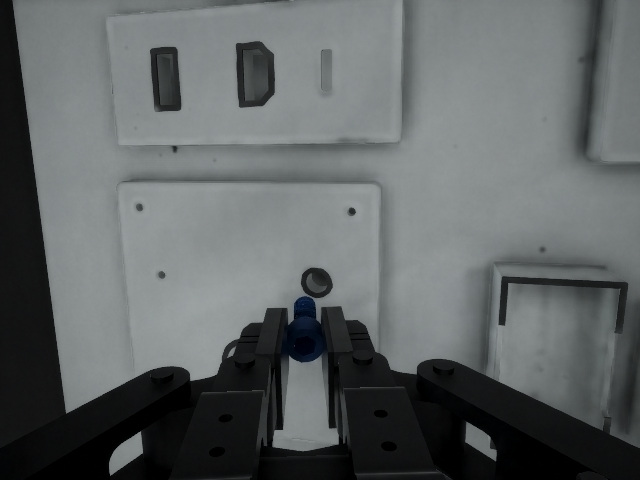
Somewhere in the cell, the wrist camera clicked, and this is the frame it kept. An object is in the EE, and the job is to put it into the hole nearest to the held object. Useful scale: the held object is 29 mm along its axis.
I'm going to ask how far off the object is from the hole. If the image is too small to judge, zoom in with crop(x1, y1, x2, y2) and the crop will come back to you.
crop(260, 250, 380, 370)
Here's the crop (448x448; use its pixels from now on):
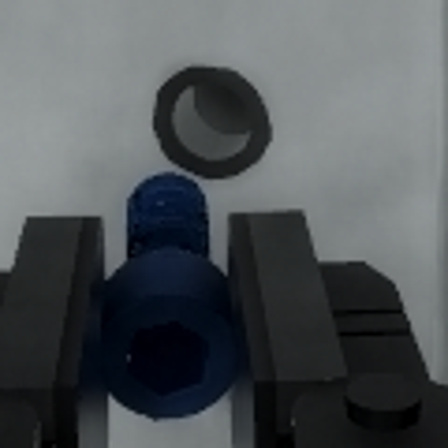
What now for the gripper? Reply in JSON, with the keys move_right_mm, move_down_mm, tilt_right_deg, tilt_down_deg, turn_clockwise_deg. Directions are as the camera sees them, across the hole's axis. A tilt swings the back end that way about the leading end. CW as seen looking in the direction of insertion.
{"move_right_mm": 1.9, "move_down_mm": -5.6, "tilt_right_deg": -14, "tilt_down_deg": -8, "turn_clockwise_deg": 0}
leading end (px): (167, 206)
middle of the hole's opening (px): (210, 123)
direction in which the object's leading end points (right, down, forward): [-0.03, -0.33, 0.94]
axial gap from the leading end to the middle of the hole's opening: 11.4 mm
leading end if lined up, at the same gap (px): (185, 155)
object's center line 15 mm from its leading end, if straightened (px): (126, 259)
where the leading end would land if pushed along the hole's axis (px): (193, 171)
